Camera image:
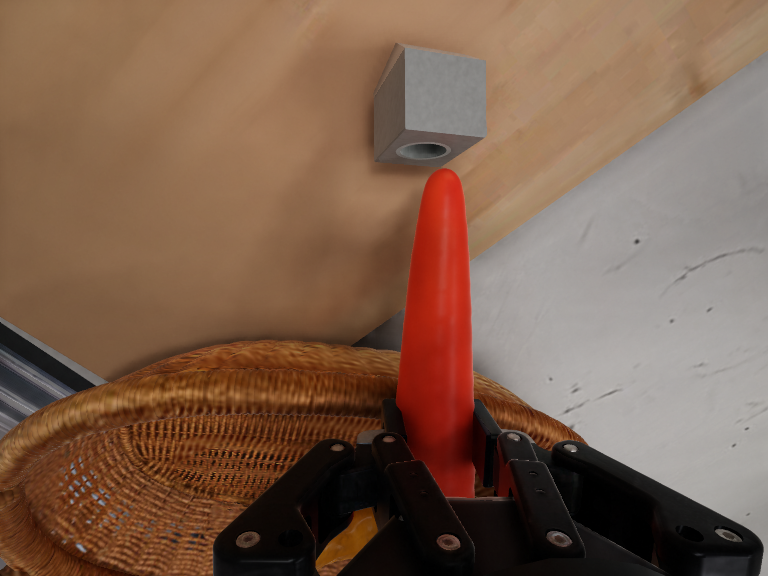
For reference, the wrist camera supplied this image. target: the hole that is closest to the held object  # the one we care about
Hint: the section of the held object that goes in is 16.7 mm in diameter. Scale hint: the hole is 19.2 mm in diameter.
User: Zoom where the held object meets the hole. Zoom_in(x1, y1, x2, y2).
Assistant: zoom_in(340, 90, 580, 330)
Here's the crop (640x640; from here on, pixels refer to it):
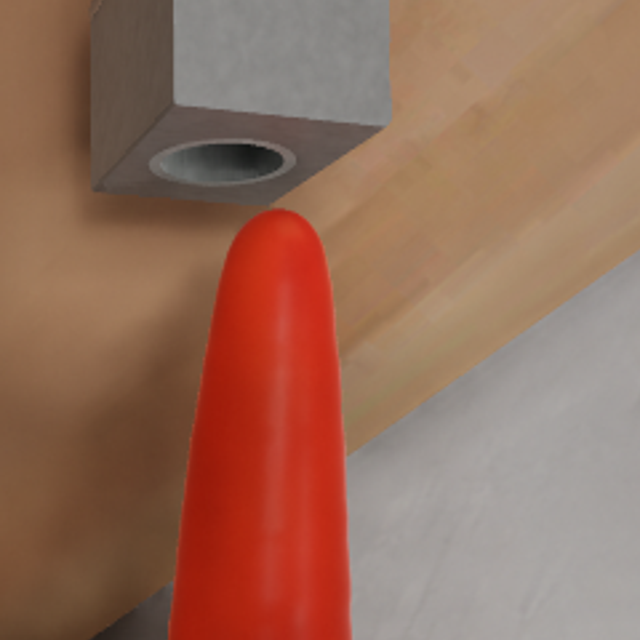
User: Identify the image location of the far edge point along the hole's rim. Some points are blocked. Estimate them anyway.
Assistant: (223, 182)
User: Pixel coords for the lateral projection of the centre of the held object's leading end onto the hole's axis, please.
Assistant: (222, 218)
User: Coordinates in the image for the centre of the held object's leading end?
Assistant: (277, 208)
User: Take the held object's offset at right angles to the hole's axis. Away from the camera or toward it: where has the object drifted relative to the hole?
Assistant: Toward it
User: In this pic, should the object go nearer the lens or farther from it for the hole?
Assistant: Farther
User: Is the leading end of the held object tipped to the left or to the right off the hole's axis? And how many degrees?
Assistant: 1 degree right
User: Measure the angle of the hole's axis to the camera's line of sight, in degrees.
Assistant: 72
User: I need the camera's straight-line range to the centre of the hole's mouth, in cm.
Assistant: 18.9 cm
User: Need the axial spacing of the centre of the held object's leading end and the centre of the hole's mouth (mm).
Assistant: 9
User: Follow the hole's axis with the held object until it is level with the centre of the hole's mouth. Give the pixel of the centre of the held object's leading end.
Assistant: (277, 152)
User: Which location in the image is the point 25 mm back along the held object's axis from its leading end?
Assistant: (274, 375)
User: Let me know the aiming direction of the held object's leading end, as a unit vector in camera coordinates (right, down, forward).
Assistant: [-0.01, -0.98, -0.19]
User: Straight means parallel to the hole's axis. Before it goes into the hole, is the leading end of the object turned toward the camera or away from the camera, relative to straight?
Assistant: toward
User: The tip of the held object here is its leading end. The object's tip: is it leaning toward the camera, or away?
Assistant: toward
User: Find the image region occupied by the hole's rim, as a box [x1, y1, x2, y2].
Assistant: [161, 143, 284, 182]
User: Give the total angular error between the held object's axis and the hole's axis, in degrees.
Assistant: 11
